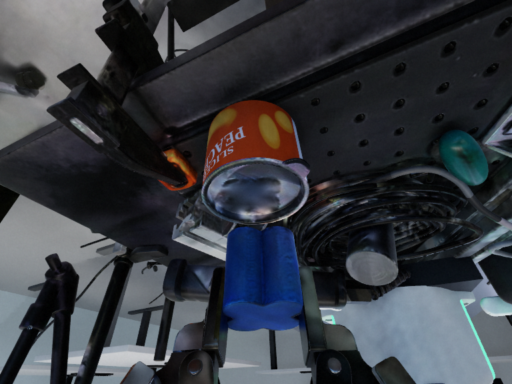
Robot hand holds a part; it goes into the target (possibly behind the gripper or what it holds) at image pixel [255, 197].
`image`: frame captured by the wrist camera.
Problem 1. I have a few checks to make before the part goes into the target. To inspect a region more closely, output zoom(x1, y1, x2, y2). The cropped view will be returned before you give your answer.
zoom(90, 100, 350, 360)
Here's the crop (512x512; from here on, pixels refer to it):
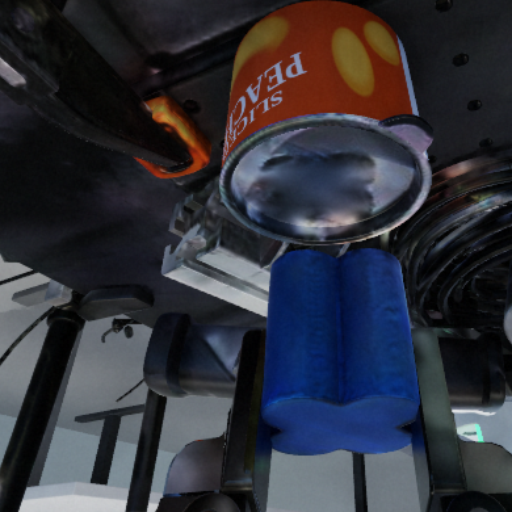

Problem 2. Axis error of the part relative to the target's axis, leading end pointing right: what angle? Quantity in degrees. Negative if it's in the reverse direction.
0

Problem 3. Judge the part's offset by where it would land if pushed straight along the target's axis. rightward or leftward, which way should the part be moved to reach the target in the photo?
leftward

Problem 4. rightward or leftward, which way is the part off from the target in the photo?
rightward

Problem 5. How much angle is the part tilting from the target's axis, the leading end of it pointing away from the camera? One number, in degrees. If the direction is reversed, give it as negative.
+8

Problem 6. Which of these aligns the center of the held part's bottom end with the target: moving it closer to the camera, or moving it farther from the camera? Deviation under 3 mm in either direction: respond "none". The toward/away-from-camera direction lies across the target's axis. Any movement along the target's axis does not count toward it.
Closer

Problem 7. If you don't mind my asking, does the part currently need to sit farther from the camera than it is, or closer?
closer
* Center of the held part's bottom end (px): (335, 286)
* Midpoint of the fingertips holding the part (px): (339, 347)
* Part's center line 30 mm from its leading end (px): (339, 388)
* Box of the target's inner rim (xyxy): [232, 125, 420, 240]
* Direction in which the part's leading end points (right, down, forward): [-0.02, -0.69, 0.72]
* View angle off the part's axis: 56 deg
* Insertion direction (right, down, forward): [-0.03, -0.79, 0.62]
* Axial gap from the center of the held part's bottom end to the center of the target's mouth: 2.6 cm
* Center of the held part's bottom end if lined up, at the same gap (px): (328, 266)
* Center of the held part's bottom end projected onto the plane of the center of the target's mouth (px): (332, 214)
